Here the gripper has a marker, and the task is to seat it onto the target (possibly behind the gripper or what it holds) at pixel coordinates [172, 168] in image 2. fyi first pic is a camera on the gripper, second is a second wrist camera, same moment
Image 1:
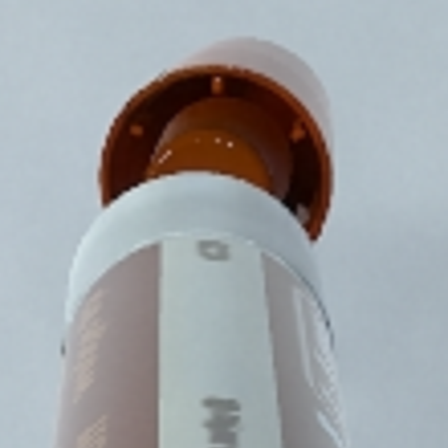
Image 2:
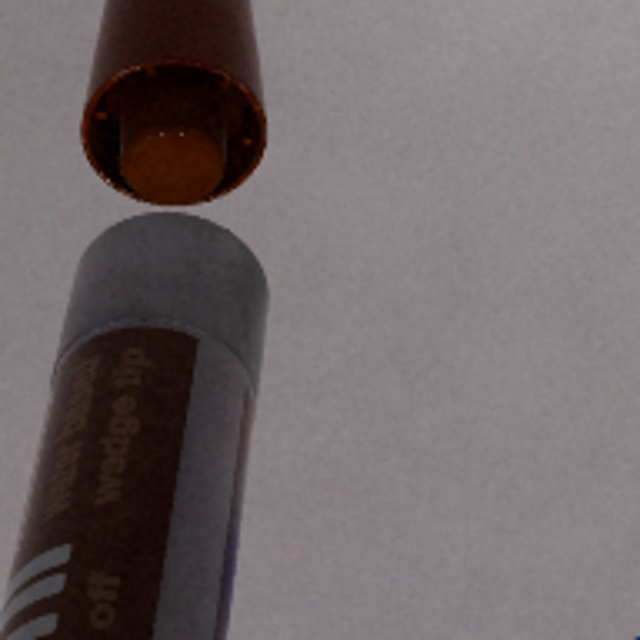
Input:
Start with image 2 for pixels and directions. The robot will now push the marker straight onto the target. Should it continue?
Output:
Not yet. Swing the marker's back end 5 deg right and 6 deg away from the camera, pivoting on its leading end. Move the marker 2.8 mm away from the camera. Then push it straight on.
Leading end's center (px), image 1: [195, 295]
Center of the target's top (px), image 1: [206, 196]
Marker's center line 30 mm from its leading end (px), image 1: [199, 429]
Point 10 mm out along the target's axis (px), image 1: [191, 225]
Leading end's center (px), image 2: [171, 292]
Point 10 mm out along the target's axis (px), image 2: [171, 234]
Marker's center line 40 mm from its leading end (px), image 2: [121, 585]
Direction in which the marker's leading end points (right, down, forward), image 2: [0.15, -0.60, 0.79]
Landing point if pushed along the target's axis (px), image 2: [175, 145]
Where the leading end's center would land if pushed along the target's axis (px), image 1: [229, 226]
